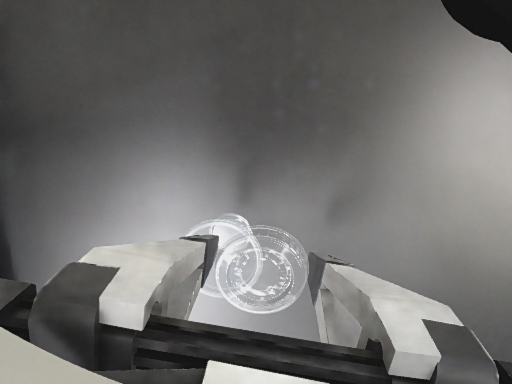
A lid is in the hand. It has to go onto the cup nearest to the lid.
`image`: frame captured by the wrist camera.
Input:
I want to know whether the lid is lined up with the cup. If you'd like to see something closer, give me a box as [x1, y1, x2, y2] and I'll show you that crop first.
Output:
[110, 114, 380, 384]
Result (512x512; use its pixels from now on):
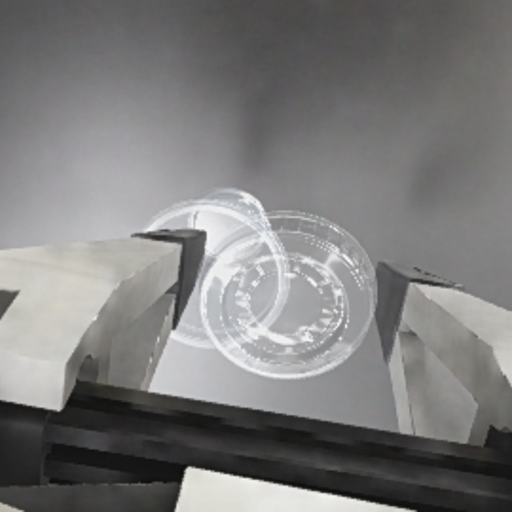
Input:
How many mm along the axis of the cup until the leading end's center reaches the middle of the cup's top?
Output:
2.8 mm
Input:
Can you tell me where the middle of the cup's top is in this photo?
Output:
[207, 278]
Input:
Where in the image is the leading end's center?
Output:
[285, 293]
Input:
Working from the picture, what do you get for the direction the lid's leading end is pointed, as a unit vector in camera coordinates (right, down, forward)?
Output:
[0.06, -0.34, 0.94]
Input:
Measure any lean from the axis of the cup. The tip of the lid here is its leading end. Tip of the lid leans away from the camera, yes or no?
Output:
No
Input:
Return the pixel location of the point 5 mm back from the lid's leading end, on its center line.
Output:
[284, 304]
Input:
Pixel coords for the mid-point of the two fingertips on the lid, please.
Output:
[290, 254]
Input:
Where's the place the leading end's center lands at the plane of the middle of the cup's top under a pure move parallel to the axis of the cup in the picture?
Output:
[286, 288]
